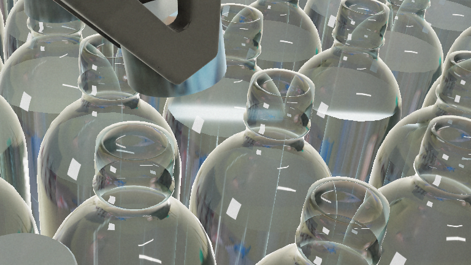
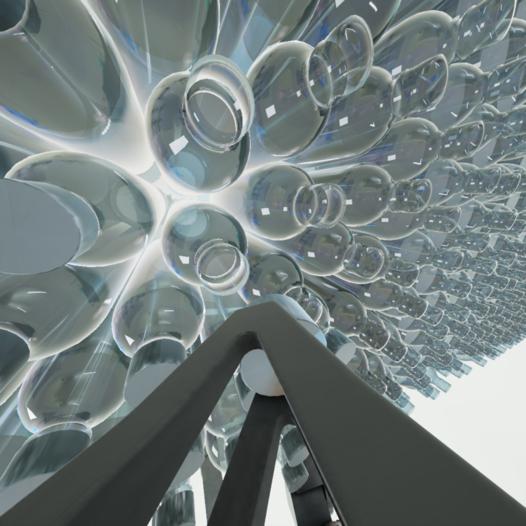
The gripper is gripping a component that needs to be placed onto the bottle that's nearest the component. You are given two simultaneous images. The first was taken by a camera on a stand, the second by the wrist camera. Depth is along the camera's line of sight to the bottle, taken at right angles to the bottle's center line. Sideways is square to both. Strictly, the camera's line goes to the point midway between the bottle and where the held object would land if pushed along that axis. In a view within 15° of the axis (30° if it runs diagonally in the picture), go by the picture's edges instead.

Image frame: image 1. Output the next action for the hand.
Swing the component's back end 11° right, pivoting on its leading end. Move the component 11 mm left and 10 mm to the far side. Then slide it straight on.
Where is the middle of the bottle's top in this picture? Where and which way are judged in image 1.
(135, 141)
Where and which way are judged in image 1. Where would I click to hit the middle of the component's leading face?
(177, 72)
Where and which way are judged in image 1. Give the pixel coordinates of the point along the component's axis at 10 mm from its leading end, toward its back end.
(171, 40)
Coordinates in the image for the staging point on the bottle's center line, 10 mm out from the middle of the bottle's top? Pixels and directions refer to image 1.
(136, 114)
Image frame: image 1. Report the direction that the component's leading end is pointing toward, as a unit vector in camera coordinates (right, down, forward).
[0.09, 0.84, 0.54]
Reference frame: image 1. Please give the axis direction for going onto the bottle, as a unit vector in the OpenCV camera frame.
[-0.10, 0.84, 0.54]
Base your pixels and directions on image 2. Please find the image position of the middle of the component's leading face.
(270, 326)
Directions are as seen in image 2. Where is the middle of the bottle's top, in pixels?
(226, 273)
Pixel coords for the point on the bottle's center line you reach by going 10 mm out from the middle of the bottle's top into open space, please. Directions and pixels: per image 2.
(232, 281)
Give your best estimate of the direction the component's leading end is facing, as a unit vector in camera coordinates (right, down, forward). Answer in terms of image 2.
[-0.25, -0.28, 0.93]
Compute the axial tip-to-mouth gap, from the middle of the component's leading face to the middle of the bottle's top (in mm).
30
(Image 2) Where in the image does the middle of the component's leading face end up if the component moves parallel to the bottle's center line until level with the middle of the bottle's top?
(244, 291)
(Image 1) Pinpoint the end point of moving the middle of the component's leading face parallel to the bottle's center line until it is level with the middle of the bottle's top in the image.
(171, 160)
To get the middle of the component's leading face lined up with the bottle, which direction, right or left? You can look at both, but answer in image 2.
Left
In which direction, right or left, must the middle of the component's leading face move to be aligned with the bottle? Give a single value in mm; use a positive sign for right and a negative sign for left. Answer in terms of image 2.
-2
